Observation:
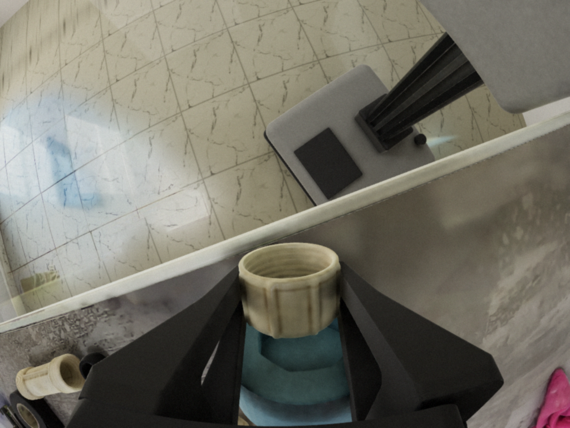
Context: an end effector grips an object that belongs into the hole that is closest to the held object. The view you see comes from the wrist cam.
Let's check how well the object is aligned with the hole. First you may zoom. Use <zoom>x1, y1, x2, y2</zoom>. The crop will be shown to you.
<zoom>170, 208, 390, 428</zoom>
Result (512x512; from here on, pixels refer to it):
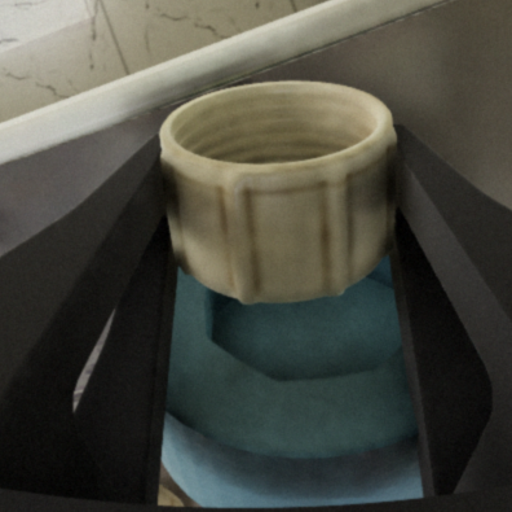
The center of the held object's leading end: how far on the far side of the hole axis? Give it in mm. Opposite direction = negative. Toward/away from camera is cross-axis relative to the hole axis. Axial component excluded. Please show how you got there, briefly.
Leading end at (284, 247), hole at (313, 296)
Gap along the axis ≈ 13.3 mm
Pushed straight in, it lands at (288, 300)
Its miss has a component of 2.8 px closer to the camera
Scale that way ≈ 3.6 px/mm
Offset = 2.8 / 3.6 = 0.8 mm
Answer: -0.8
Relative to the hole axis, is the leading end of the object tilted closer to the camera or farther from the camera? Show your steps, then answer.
If it were straight, the object would be seen about 50° from end-on
It's seen about 57° from end-on
Its rear end leans 57 - 50 = 7° farther from the camera, so its leading end points closer to the camera
Answer: Closer
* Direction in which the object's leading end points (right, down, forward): [0.07, 0.97, 0.22]
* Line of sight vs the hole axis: 46°
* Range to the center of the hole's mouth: 13.1 cm
